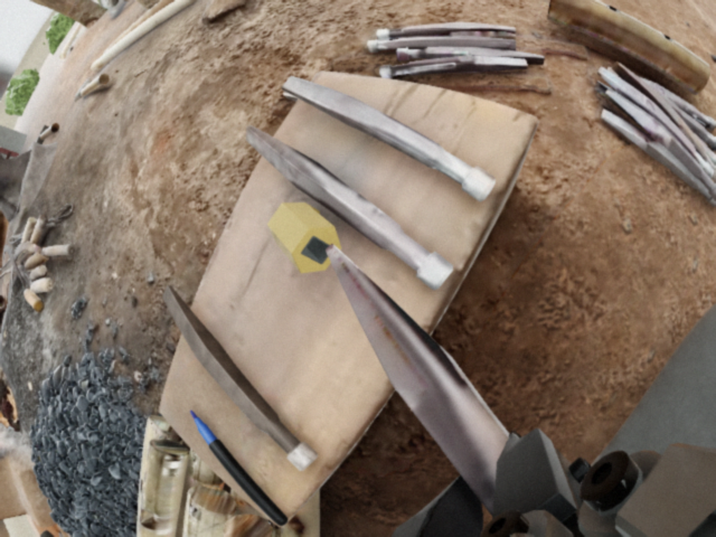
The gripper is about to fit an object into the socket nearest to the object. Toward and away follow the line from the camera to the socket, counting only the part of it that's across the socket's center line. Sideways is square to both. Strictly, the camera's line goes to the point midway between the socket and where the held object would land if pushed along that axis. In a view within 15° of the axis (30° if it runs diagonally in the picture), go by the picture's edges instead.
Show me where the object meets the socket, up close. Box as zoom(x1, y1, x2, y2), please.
zoom(280, 200, 450, 370)
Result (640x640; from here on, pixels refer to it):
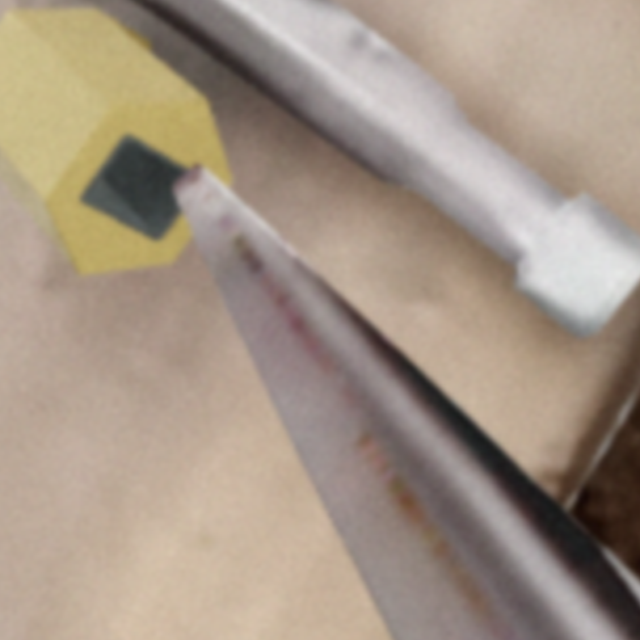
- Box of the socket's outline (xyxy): [86, 140, 197, 236]
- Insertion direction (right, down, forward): [-0.56, -0.51, 0.65]

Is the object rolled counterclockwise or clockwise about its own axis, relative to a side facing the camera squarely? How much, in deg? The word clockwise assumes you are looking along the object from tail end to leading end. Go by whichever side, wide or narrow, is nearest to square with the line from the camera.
Counterclockwise, 8 degrees
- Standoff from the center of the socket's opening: 19 mm

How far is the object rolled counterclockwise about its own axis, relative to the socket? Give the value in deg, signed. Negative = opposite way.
-9

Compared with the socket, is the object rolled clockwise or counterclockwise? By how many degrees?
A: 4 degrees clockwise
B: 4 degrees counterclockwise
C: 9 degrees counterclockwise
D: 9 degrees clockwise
D
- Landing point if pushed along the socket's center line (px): (149, 141)

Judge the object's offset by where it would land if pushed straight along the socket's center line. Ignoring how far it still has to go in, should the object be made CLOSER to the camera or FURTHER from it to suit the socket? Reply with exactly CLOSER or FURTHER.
FURTHER

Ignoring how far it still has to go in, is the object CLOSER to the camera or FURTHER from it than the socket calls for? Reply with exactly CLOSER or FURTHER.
CLOSER
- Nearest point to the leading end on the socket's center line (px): (205, 251)
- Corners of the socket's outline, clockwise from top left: (128, 140), (197, 180), (157, 236), (86, 198)

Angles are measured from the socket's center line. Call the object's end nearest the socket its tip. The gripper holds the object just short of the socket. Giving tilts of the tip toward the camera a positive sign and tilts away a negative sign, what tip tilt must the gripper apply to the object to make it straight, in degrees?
+9°

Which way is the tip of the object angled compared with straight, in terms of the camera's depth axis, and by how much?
Away from the camera, 9°
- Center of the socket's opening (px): (143, 189)
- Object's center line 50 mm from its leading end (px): (371, 414)
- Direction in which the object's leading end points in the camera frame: [-0.40, -0.51, 0.76]
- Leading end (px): (213, 201)
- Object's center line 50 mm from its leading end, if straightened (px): (435, 409)
